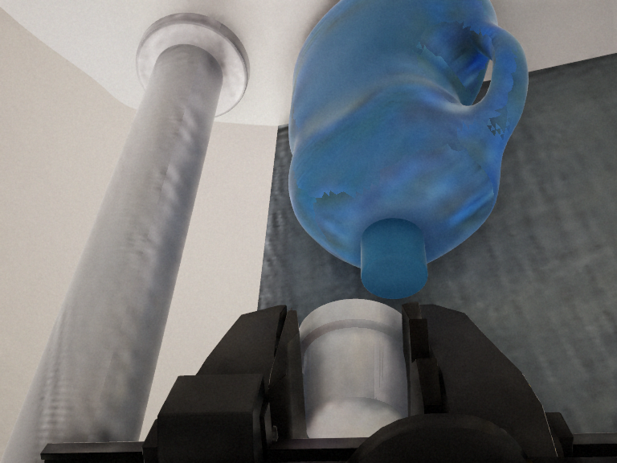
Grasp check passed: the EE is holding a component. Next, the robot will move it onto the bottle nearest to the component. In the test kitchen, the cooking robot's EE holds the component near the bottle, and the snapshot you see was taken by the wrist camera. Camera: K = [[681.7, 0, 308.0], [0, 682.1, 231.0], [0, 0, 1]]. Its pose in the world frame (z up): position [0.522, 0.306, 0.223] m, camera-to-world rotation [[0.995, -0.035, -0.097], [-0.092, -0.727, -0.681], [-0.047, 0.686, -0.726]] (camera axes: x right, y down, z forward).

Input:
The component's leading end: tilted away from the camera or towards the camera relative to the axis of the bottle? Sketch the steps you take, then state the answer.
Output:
If it were straight, the component would be seen about 52° from end-on
It's seen about 48° from end-on
Its tail end leans 52 - 48 = 4° towards the camera, so its leading end points away from the camera
=> Away
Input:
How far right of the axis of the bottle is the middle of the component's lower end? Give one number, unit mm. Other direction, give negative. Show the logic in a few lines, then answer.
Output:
Leading end at (355, 338), bottle at (394, 278)
Gap along the axis ≈ 15.5 mm
Pushed straight on, it lands at (355, 285)
Its miss has a component of 39.6 px left
Scale that way ≈ 4.29 px/mm
Offset = 39.6 / 4.29 = 9.2 mm
=> -9.2
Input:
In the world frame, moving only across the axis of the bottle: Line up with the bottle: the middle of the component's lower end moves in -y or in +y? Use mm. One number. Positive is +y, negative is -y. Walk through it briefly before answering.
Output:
Move right ≈ 9.2 mm, along [1.00, 0.00, 0.00]
Move away from the camera ≈ -2.4 mm, along [0.00, -1.00, 0.00]
y: 9.2 × 0.0 + -2.4 × -1.0 = 2.4 mm
=> +2.4
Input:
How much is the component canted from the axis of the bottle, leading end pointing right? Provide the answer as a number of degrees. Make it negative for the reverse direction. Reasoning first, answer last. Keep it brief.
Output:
Leading end at (355, 338)
20 mm back along its center line: (355, 415)
If it were straight, that would be at (355, 419)
The difference has a component of 0.4 px right
At about 5.07 px/mm, that's 0.4 / 5.07 = 0.1 mm
Its tail end leans asin(0.1 / 20) = 0° that way
=> 0
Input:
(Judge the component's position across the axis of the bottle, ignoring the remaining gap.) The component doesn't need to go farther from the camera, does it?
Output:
No, it doesn't.
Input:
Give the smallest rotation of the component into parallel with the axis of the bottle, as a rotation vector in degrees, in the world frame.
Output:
[4, 0, 0]
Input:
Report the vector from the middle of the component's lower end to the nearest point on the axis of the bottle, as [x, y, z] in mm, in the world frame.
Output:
[9.2, 2.3, 0.0]
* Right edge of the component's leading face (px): (413, 337)
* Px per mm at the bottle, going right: 4.3
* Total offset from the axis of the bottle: 9.5 mm
